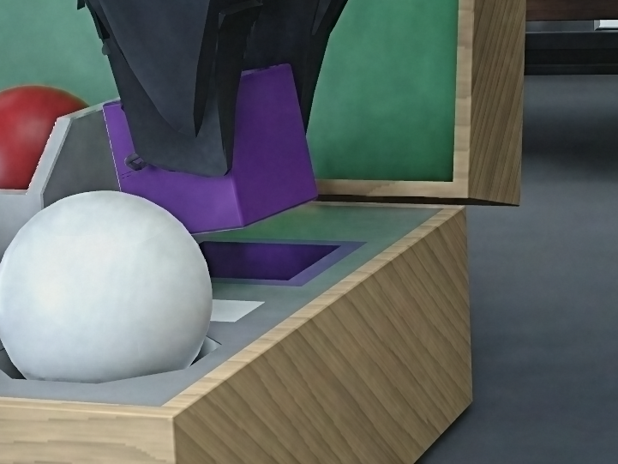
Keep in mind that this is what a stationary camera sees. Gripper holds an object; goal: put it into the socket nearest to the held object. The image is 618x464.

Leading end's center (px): (226, 220)
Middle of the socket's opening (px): (244, 259)
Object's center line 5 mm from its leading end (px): (219, 189)
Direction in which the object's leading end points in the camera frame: [0.20, 0.98, 0.08]
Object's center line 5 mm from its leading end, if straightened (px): (224, 189)
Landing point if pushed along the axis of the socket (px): (229, 277)
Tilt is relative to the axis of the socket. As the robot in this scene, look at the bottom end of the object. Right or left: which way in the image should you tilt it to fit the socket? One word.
left
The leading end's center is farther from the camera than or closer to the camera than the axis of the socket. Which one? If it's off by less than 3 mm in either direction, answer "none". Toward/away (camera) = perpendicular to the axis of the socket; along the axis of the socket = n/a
Closer
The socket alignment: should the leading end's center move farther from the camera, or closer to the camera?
Farther
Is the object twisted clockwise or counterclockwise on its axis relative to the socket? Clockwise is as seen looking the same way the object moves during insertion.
Clockwise
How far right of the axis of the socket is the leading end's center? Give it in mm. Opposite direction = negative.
-3
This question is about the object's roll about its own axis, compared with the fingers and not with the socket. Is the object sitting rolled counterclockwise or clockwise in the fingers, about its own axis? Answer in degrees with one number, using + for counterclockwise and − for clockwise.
-7
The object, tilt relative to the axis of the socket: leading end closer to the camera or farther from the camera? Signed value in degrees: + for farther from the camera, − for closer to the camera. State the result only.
-5
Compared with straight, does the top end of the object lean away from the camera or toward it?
away
